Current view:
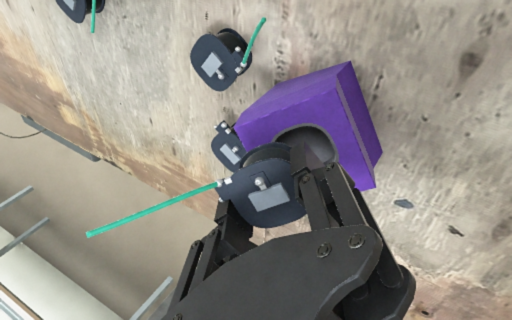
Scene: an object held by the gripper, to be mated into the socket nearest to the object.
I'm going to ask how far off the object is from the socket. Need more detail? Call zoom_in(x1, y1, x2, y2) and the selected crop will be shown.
zoom_in(160, 90, 370, 300)
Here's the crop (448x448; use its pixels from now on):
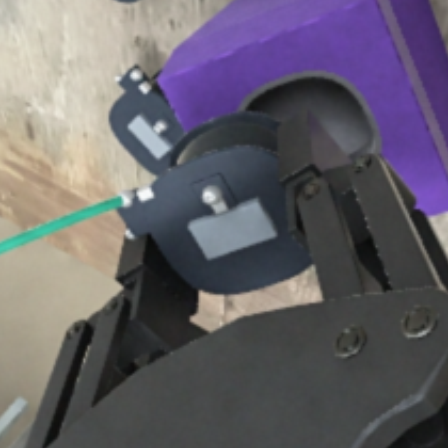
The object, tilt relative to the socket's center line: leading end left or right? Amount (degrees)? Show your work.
Leading end at (240, 173)
50 mm back along its center line: (219, 318)
If it were straight, that would be at (197, 319)
The difference has a component of 21.0 px right
At about 5.59 px/mm, that's 21.0 / 5.59 = 3.8 mm
Its back end leans asin(3.8 / 50) = 4° that way, so its leading end points left
Answer: Left, 4°
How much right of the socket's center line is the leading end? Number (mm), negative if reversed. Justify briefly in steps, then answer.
Leading end at (240, 173), socket at (307, 137)
Gap along the axis ≈ 22.1 mm
Pushed straight in, it lands at (254, 128)
Its miss has a component of 53.6 px left
Scale that way ≈ 3.92 px/mm
Offset = 53.6 / 3.92 = 13.7 mm
Answer: -13.7
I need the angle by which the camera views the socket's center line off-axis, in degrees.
30°
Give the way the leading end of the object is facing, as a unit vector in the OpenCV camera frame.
[0.12, -0.49, 0.86]
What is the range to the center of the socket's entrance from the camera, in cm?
20.2 cm
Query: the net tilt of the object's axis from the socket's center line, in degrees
5°
